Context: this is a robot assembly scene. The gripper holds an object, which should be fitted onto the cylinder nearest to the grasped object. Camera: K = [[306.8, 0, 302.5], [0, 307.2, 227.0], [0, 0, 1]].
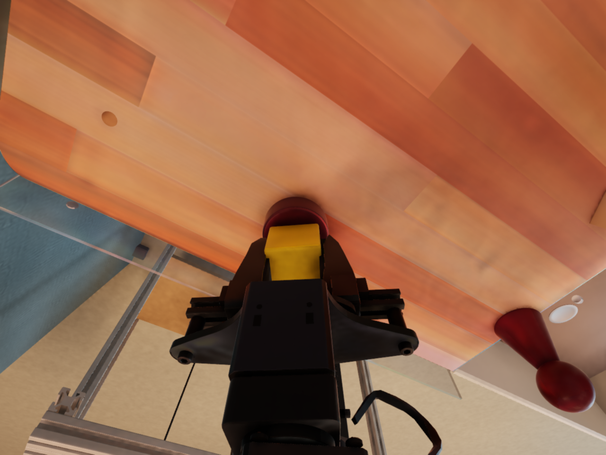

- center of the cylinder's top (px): (295, 237)
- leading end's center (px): (296, 245)
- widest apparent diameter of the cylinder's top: 65 px
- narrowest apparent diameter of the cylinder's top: 54 px
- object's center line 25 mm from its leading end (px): (294, 266)
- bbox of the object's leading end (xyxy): [269, 222, 321, 267]
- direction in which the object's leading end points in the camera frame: [0.01, -0.41, 0.91]
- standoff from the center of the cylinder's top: 4.7 mm
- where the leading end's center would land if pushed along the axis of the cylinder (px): (296, 241)
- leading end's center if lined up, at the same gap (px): (295, 241)

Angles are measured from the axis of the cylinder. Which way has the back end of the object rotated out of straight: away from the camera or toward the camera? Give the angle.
Toward the camera, 8°

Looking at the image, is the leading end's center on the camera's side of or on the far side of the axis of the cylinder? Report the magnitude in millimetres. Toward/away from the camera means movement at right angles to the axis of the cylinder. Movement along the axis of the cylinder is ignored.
far side, 3.1 mm

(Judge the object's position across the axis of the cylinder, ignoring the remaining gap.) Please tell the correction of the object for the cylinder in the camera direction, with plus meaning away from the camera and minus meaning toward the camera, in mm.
-3.1 mm
